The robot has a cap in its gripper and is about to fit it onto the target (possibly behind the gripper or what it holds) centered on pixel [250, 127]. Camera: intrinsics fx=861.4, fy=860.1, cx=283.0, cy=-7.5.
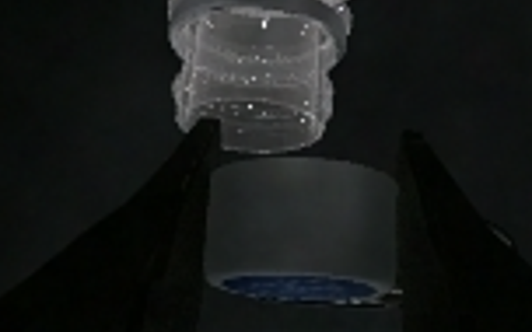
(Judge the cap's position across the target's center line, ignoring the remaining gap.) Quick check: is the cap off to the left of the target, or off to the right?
It's off to the right.
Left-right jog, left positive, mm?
9.3 mm
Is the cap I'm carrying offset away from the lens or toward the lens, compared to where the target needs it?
It's offset away from the lens.
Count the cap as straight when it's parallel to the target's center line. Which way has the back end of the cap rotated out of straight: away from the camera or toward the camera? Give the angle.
Away from the camera, 4°
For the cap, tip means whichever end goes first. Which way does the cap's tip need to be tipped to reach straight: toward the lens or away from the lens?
Away from the lens, by 4°.
